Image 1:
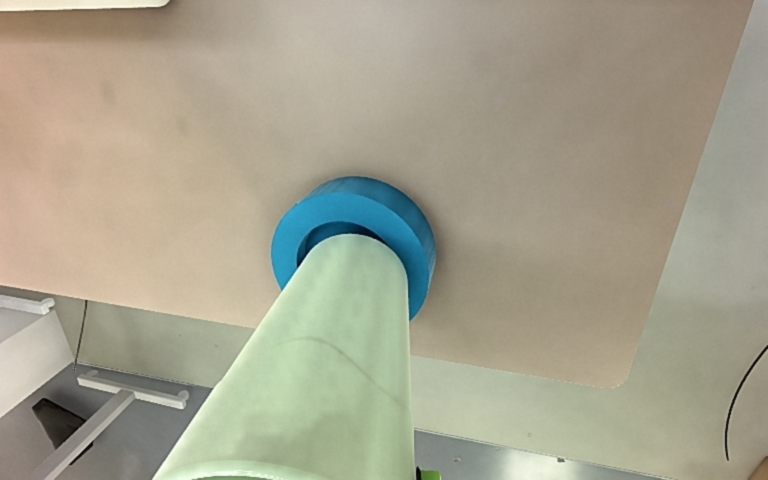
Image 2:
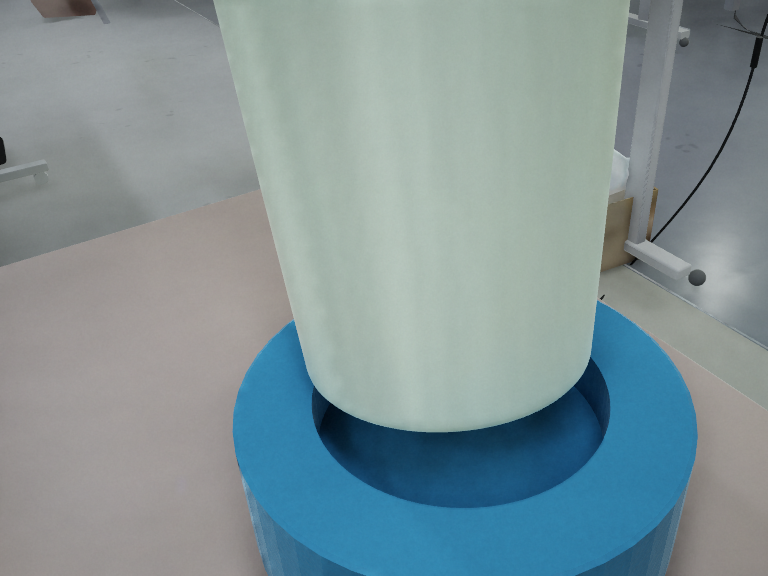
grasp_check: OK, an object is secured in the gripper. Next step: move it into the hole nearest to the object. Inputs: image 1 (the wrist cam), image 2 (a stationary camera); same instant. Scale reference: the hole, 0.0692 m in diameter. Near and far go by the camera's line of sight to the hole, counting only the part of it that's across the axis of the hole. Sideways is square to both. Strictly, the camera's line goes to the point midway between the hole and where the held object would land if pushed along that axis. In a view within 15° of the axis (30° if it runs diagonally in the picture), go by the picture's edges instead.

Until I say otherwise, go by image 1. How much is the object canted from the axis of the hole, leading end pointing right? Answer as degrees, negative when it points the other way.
-8
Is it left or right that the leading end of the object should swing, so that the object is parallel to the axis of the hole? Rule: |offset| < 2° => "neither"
Right
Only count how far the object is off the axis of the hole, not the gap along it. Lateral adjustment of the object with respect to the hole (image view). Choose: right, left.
Left
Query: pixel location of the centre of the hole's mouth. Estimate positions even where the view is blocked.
[346, 271]
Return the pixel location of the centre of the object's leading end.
[354, 279]
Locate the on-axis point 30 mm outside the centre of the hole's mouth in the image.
[330, 296]
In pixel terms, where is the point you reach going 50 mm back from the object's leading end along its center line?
[340, 330]
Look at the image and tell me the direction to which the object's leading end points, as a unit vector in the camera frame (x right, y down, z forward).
[0.09, -0.46, 0.89]
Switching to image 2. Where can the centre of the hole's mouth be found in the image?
[458, 389]
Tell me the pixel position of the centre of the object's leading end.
[447, 350]
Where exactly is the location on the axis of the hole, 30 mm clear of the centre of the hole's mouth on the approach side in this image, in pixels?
[457, 284]
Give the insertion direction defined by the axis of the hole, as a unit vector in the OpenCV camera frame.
[0.06, 0.82, 0.56]
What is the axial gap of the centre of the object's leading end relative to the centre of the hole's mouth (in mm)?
6.3 mm
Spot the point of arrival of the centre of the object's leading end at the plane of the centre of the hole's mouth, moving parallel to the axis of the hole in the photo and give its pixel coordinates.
[447, 370]
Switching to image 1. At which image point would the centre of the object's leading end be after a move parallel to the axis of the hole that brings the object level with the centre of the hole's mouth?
[357, 274]
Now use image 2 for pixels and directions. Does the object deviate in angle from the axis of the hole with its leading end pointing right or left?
Right
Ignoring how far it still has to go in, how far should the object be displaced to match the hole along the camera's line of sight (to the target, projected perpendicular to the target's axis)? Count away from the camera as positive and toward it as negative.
-6.8 mm
